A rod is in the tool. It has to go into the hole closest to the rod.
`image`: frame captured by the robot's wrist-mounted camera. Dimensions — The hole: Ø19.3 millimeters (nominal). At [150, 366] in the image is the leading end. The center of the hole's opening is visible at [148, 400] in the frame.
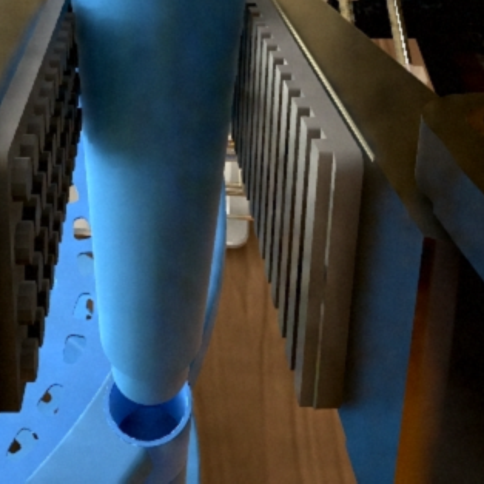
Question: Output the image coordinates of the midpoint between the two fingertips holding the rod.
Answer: [158, 64]
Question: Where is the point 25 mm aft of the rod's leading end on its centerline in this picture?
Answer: [151, 316]
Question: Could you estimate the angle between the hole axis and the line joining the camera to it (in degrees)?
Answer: 24 degrees
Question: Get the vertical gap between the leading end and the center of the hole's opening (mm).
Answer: 31 mm
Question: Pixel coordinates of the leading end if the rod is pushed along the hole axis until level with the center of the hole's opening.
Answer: [151, 423]
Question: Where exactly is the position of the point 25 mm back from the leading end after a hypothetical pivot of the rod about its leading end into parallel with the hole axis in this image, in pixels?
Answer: [150, 309]
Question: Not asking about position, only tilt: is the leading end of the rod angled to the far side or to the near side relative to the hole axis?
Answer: far side
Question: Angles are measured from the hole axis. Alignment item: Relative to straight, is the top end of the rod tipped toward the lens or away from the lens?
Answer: The top end is tipped 3° toward the lens.
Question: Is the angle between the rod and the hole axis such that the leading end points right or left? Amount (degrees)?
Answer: left, 1 degree
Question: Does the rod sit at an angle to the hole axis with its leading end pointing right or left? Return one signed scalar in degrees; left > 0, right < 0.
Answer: +1
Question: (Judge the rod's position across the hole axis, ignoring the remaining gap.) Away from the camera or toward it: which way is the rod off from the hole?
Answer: toward
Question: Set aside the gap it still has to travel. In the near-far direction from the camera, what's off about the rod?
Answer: It's too near the camera.
